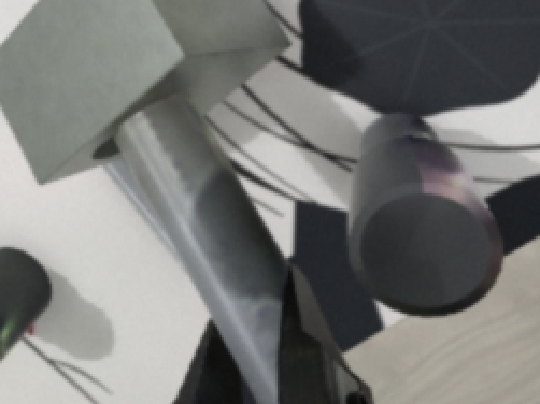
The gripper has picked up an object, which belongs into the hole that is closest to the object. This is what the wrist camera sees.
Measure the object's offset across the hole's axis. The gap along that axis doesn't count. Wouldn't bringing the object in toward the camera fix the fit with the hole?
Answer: No
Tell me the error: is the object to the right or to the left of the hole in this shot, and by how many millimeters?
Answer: To the right, 8 millimeters
